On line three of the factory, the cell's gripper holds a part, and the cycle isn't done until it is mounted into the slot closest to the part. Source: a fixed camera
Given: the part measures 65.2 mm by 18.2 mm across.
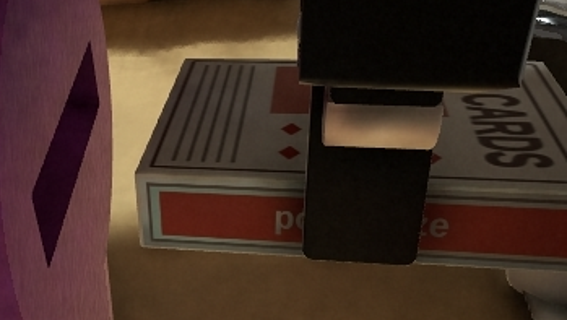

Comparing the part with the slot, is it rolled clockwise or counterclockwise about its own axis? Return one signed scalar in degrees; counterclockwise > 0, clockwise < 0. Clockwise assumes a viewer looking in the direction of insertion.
-8
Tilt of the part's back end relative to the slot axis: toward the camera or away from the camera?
toward
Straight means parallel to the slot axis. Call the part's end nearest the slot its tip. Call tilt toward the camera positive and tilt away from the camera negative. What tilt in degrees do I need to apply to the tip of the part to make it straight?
+4°
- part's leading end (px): (164, 140)
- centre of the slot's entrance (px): (71, 141)
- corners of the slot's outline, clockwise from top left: (90, 38), (99, 104), (48, 270), (31, 195)
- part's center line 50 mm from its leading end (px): (381, 147)
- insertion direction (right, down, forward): [-0.99, 0.00, 0.14]
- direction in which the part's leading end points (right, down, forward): [-0.98, -0.04, 0.20]
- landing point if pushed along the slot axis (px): (71, 141)
